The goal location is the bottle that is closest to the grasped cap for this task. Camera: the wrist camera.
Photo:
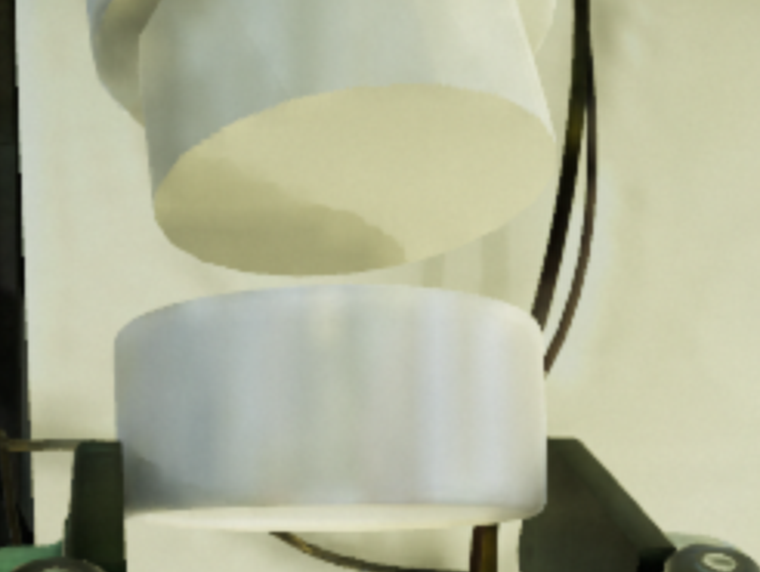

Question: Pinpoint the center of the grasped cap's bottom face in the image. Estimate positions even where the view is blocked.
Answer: (327, 335)
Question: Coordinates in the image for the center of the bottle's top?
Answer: (359, 194)
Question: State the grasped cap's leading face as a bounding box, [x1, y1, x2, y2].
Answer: [114, 279, 539, 374]
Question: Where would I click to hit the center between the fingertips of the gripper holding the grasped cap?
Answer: (325, 487)
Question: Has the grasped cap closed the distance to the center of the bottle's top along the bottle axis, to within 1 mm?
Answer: no
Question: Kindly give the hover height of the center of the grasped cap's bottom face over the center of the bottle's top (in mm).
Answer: 13.2
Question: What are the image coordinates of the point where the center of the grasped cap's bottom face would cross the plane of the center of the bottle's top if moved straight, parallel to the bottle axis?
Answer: (315, 251)
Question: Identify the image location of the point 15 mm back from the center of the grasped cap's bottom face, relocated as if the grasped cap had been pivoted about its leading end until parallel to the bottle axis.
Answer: (341, 435)
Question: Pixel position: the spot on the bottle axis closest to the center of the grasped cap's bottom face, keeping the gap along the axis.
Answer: (374, 284)
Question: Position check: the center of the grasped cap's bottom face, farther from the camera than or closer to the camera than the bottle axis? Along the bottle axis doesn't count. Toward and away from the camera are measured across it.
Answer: farther
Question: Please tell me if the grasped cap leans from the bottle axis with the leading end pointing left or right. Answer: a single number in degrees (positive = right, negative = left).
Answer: 6
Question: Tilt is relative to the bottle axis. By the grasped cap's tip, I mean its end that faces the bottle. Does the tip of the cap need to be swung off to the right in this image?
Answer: No.
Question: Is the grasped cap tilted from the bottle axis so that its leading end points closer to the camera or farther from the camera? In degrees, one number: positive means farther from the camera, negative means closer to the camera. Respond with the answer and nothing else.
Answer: -7
